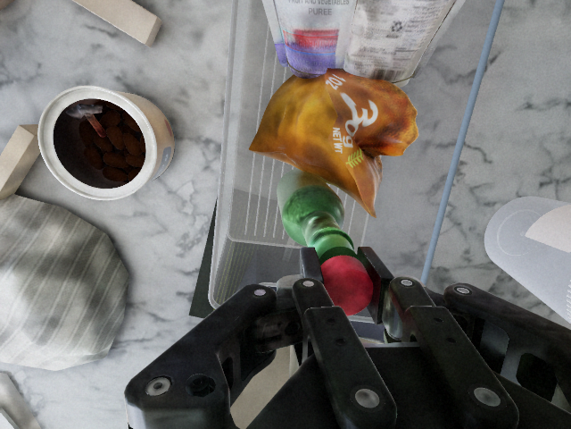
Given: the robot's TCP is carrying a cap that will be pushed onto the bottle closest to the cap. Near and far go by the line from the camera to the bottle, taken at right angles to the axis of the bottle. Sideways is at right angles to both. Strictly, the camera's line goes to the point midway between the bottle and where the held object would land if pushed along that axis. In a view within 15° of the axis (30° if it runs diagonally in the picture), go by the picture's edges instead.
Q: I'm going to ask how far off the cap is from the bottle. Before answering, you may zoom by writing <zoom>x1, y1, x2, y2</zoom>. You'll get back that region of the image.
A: <zoom>290, 210, 390, 310</zoom>
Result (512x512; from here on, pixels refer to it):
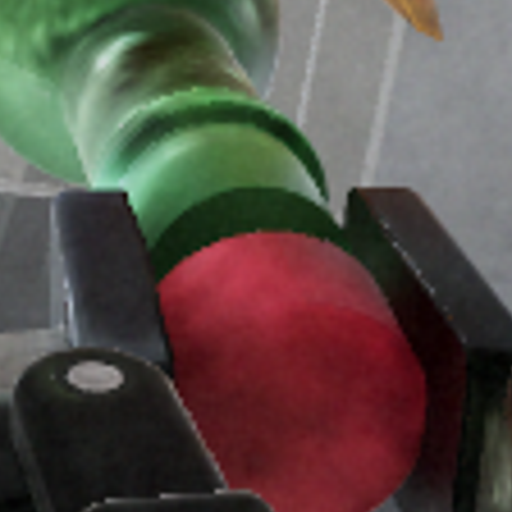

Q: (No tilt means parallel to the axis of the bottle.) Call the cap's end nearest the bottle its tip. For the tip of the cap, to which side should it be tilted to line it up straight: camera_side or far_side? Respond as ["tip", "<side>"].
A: ["tip", "far_side"]

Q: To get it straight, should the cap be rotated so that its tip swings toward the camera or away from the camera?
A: Away from the camera
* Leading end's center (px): x=259, y=346
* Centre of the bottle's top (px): x=249, y=287
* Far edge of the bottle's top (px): x=292, y=374
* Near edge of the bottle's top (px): x=204, y=197
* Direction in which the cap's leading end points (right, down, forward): [-0.06, -0.35, 0.93]
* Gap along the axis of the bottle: 10 mm
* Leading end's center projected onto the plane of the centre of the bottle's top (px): x=236, y=298
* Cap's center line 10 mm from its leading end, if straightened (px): x=285, y=400
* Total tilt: 4°
